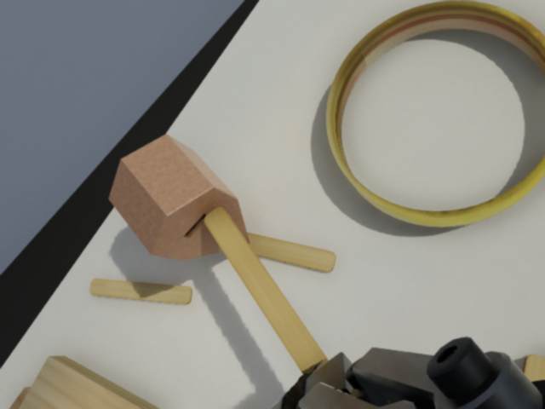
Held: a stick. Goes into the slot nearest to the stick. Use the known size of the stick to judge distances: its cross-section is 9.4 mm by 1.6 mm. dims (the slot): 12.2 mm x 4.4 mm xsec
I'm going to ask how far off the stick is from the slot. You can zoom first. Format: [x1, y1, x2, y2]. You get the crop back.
[150, 140, 280, 270]
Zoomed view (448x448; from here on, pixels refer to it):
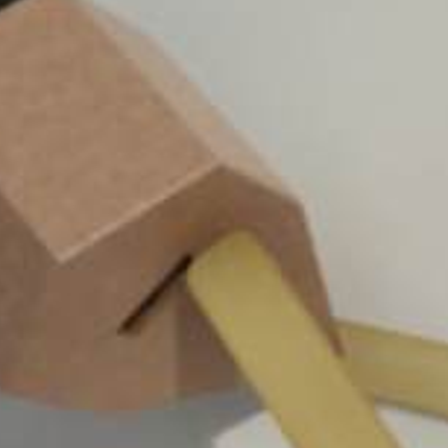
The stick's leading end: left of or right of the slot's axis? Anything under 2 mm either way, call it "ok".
Right
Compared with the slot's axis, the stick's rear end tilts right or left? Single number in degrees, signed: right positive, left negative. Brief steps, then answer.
Leading end at [214, 249]
20 mm back along its center line: [304, 384]
If it were straight, that would be at [321, 372]
The difference has a component of 20.7 px left
At about 9.32 px/mm, that's 20.7 / 9.32 = 2.2 mm
Its rear end leans asin(2.2 / 20) = 6° that way, so its leading end points right
=> -6
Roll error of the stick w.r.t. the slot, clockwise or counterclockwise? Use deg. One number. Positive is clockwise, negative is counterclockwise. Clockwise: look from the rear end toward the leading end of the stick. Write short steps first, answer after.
Across its leading end, its midline runs from [182, 272] to [246, 226]
Matched to the slot, that would run from [186, 275] to [242, 224]
So it's rolled about 13° clockwise
=> 13
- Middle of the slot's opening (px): [160, 297]
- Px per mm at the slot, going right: 8.9
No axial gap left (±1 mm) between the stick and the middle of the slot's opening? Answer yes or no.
Yes
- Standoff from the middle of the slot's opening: 0.8 mm
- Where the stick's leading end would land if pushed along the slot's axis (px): [210, 244]
